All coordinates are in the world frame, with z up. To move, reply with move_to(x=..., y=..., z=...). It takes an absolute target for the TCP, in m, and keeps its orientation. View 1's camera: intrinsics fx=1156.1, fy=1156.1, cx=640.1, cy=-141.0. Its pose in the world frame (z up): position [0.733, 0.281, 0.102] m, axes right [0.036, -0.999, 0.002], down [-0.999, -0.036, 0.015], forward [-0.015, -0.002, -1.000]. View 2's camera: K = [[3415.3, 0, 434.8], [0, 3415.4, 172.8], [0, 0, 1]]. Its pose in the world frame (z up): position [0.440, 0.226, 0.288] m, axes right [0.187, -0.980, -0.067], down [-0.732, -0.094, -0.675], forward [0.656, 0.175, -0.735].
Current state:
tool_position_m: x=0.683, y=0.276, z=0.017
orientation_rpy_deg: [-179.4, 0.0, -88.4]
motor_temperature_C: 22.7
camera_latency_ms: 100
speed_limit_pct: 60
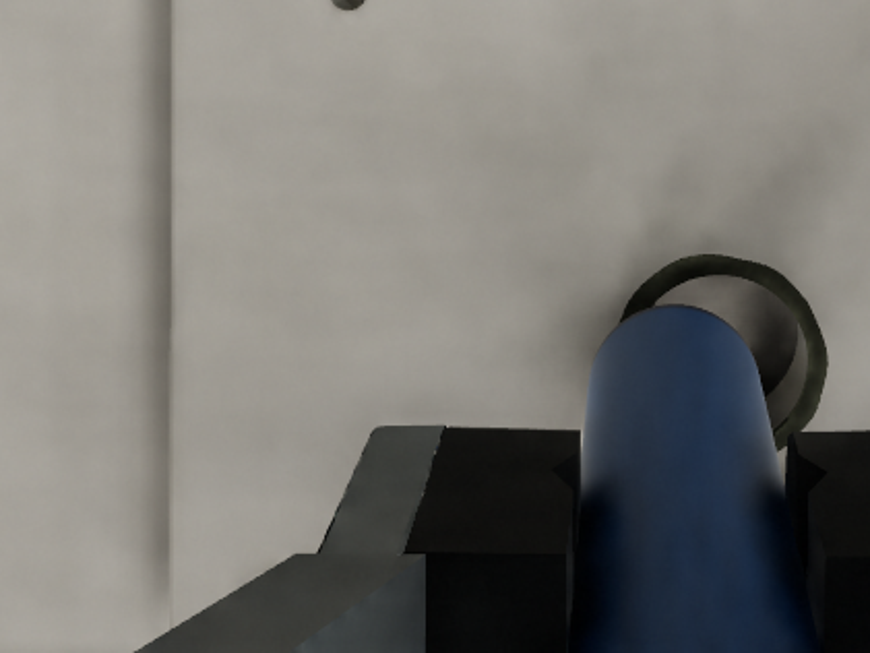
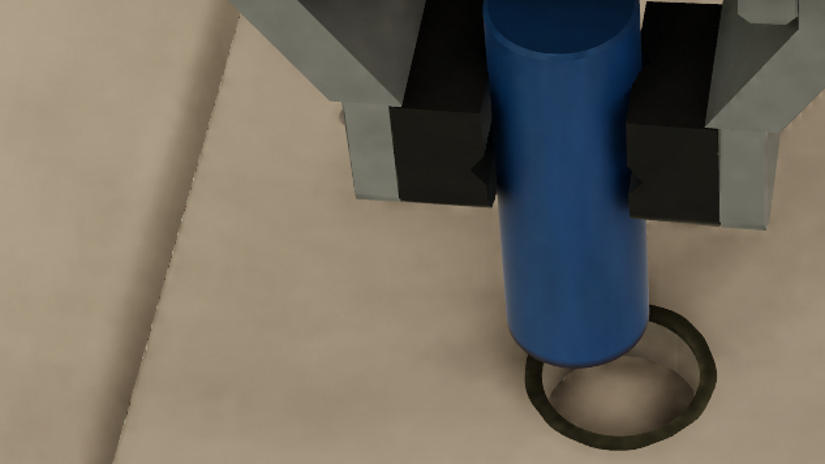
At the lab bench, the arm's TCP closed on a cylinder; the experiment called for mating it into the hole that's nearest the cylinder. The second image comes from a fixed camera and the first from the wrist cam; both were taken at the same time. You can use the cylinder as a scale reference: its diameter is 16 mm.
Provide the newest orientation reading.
[-179.4, 0.0, -88.4]
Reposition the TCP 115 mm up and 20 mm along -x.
move_to(x=0.663, y=0.276, z=0.132)
